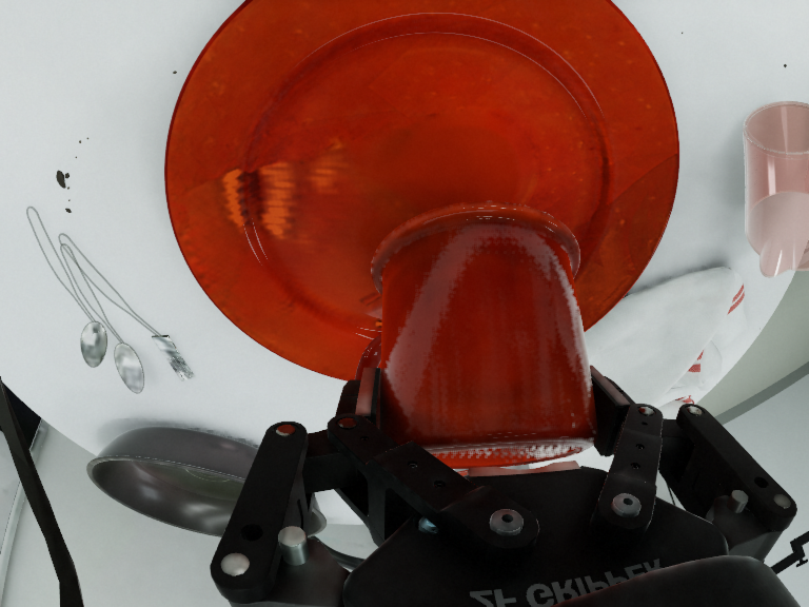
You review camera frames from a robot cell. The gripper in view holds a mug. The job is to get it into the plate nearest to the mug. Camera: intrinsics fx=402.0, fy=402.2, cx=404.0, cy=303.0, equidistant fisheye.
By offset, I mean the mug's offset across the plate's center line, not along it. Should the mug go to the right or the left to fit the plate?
It should go to the left.

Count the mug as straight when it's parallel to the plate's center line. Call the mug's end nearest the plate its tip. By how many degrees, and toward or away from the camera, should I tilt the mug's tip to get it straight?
16 degrees, away from the camera.

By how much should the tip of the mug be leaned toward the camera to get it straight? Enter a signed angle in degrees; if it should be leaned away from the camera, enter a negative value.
-16°

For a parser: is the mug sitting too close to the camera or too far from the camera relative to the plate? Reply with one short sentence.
It is too far from the camera.

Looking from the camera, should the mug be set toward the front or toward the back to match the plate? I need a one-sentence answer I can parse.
It should be set toward the front.

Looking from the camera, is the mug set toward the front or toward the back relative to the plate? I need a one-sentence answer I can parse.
It is set toward the back.

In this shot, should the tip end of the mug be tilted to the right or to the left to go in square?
It should be tilted to the left.

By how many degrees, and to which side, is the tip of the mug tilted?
8° to the right

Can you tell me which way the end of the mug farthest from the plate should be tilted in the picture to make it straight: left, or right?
Right
